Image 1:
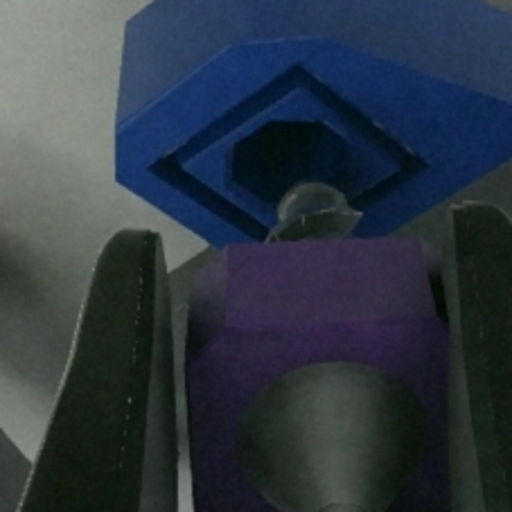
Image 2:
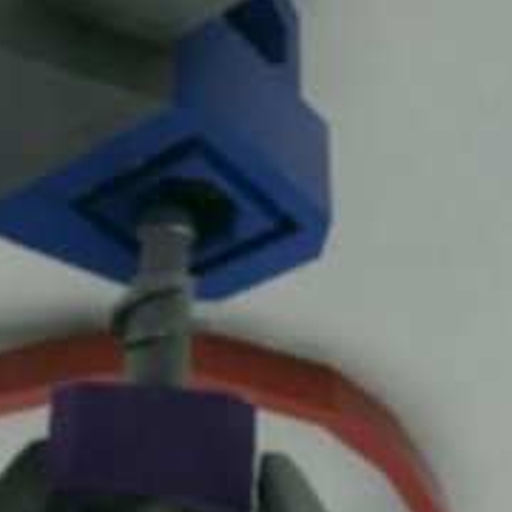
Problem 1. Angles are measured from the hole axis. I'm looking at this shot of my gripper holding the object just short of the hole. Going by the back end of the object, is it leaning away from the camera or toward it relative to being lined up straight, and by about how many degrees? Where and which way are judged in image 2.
Away from the camera, 17°
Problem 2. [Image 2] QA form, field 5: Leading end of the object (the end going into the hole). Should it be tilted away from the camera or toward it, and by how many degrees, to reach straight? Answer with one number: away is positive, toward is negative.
17°
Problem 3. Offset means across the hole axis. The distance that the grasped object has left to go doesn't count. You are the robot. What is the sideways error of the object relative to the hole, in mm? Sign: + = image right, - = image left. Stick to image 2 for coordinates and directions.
-1.9 mm
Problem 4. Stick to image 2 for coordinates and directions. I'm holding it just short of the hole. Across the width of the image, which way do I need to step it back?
To the right.
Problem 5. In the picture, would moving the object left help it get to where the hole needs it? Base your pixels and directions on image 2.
No
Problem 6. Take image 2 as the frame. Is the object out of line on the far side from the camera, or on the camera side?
On the camera side, 2.5 mm.
